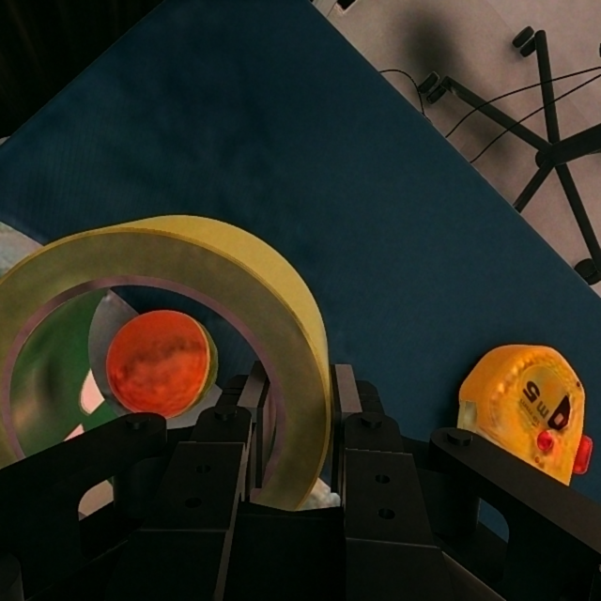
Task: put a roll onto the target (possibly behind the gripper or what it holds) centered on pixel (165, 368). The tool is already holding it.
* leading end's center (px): (187, 357)
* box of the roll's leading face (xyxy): [48, 215, 327, 481]
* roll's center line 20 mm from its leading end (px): (171, 378)
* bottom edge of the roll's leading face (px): (195, 481)
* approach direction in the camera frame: [-0.31, 0.05, 0.95]
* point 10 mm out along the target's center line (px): (166, 370)
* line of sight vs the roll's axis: 25°
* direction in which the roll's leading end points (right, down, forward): [0.04, -0.23, 0.97]
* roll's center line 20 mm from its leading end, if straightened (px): (192, 361)
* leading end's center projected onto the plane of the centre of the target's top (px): (182, 353)
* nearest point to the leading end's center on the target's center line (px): (168, 374)

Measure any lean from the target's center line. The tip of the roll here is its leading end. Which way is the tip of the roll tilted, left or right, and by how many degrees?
Right, 19 degrees

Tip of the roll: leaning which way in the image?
Right

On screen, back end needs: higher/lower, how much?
Higher, 16°

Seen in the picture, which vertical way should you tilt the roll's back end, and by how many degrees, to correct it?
Up, 16°

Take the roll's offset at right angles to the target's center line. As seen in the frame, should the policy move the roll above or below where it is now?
Below
